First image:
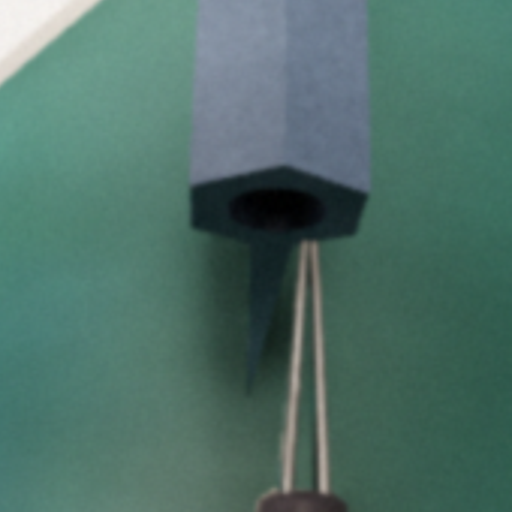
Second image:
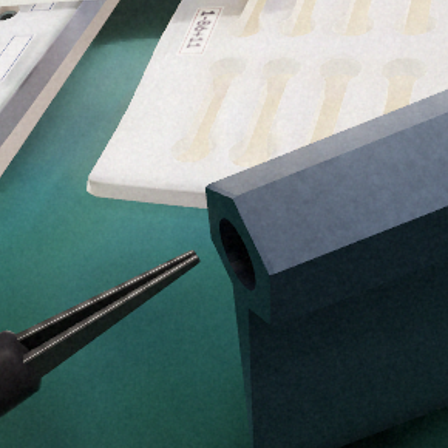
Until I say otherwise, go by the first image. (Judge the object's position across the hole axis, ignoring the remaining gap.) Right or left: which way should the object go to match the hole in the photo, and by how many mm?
Left, 3 mm
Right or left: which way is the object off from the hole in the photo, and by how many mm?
Right, 3 mm
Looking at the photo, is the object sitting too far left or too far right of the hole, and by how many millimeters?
Too far right, 3 mm
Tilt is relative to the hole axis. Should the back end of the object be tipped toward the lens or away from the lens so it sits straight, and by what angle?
Toward the lens, 14.3°
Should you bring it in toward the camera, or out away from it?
Out away from it
